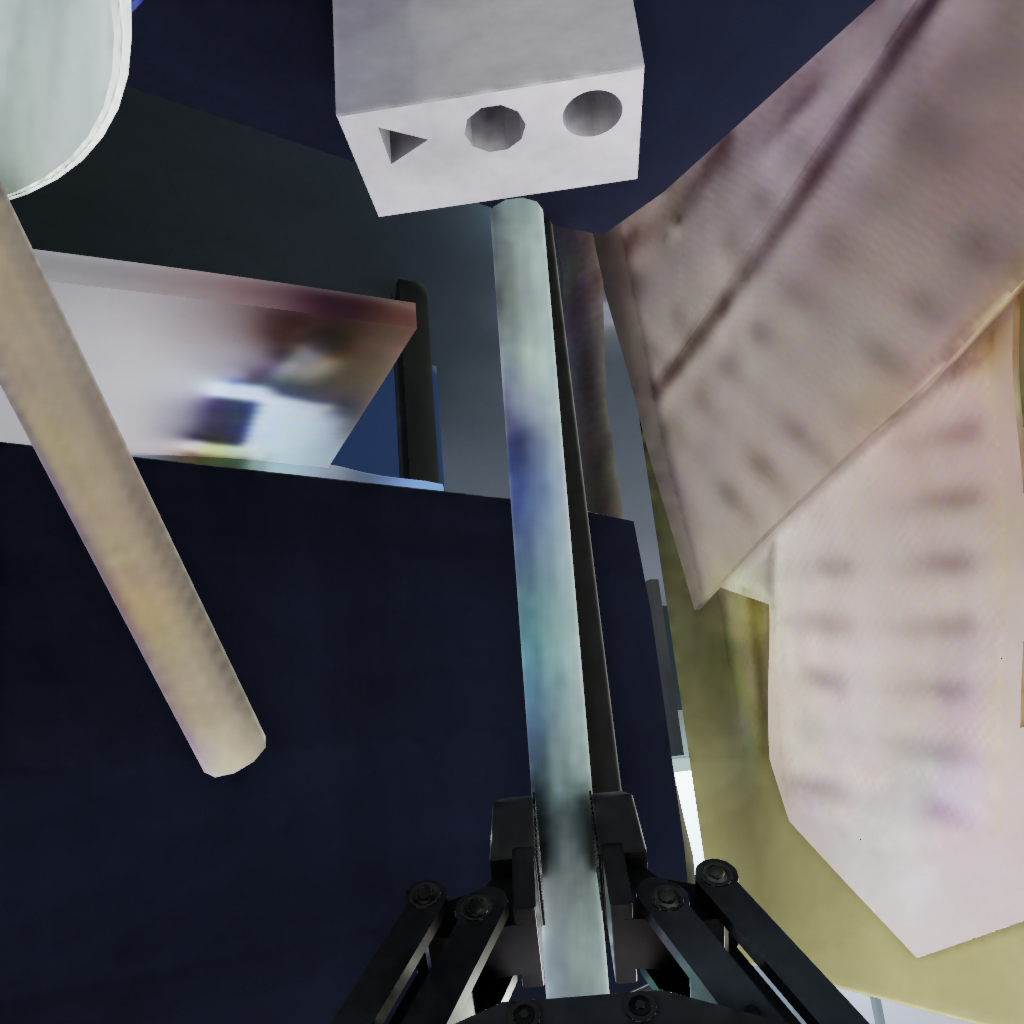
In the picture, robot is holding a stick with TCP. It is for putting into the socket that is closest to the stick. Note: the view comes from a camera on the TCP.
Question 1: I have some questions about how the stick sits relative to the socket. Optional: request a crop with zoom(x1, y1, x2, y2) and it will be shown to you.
zoom(240, 10, 640, 410)
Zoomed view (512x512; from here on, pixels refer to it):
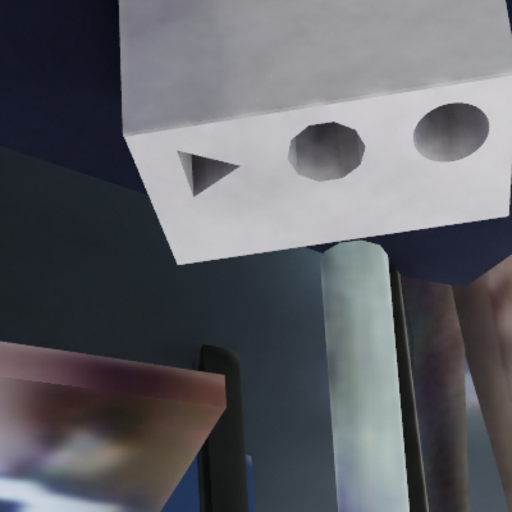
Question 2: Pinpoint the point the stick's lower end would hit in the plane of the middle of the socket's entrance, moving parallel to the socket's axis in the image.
[344, 168]
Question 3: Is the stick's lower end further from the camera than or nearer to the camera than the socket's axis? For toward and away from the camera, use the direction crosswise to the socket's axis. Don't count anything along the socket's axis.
further
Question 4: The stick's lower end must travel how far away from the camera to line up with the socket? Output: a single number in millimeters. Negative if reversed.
-4.6
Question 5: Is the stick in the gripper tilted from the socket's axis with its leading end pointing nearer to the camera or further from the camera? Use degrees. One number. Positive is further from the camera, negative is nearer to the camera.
-7
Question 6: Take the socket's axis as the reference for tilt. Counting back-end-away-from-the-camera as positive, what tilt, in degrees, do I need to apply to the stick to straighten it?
-7 degrees
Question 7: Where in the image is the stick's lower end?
[354, 259]
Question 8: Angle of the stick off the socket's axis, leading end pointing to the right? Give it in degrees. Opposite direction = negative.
1
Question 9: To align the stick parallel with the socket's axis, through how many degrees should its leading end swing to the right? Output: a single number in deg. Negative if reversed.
-1
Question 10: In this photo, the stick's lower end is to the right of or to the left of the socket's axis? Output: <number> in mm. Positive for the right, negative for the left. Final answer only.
3.1
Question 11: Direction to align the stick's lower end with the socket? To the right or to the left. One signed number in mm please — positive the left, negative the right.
3.1
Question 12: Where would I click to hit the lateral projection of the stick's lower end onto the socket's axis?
[335, 245]
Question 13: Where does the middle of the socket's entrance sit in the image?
[326, 152]
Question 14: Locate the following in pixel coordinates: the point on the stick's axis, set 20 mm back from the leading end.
[361, 356]
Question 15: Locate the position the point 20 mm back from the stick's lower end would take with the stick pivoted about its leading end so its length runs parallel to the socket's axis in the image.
[363, 350]
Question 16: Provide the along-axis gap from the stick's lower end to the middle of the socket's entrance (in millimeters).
21.4
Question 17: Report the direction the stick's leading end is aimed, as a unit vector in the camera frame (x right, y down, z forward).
[-0.07, -0.98, 0.18]
